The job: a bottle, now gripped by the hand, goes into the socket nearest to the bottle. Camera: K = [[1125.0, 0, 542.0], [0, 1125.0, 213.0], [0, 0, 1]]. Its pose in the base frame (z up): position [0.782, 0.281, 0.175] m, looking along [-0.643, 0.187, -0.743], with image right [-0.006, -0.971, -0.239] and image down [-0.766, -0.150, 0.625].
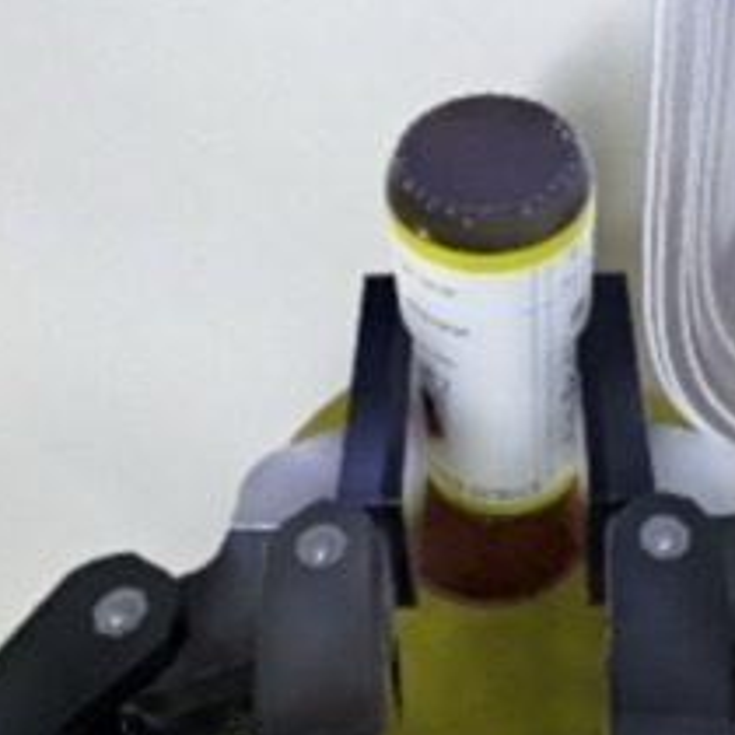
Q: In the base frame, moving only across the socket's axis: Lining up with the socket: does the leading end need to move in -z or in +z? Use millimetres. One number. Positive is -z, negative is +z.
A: -2.8
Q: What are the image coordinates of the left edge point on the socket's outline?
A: (397, 521)
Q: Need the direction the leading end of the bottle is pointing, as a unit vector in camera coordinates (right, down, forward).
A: [0.00, 0.69, 0.72]
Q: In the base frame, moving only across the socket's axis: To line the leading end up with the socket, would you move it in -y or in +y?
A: +y
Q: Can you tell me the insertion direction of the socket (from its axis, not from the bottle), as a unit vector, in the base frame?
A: [-1.00, 0.00, 0.00]
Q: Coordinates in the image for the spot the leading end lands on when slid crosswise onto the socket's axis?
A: (490, 492)
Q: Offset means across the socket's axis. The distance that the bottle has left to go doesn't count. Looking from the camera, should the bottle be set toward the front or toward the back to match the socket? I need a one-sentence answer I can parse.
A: It should be set toward the front.
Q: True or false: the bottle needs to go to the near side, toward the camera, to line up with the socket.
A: True
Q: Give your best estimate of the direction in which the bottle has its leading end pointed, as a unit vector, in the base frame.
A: [-0.99, 0.03, -0.10]
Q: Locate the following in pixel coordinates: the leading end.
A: (505, 480)
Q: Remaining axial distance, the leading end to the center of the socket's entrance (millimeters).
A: 5.8 mm
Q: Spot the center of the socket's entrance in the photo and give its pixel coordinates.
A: (492, 514)
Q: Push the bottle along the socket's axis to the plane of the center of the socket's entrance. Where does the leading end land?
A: (506, 502)
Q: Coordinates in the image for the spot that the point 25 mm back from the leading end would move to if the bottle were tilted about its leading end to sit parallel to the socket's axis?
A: (500, 372)
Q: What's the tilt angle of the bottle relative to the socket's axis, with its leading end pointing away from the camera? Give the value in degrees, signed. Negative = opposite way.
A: +6.0
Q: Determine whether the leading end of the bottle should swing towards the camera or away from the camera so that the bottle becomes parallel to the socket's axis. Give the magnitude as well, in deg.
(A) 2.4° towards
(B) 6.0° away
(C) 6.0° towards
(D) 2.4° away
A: C
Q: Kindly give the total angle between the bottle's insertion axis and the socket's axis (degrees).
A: 6.0
